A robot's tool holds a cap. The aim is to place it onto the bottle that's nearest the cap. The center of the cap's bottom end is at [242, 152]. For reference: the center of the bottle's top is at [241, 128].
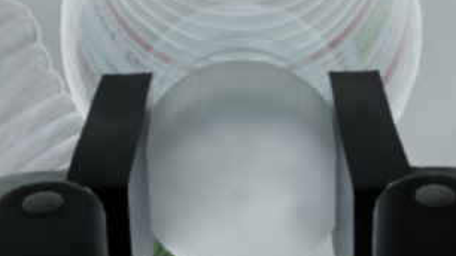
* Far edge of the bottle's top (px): [244, 213]
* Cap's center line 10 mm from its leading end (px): [241, 187]
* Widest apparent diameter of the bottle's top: 199 px
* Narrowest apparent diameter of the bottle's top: 172 px
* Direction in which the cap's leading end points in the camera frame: [0.00, -0.37, 0.93]
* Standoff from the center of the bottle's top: 6.6 mm
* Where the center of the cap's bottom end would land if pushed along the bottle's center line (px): [241, 130]
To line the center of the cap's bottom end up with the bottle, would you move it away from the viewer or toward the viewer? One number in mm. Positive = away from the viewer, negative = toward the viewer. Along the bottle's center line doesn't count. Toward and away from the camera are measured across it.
-0.2
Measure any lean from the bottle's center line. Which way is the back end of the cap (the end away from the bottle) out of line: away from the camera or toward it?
Toward it
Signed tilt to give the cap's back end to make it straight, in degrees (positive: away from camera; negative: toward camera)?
+2°
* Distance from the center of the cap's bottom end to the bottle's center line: 0.2 mm
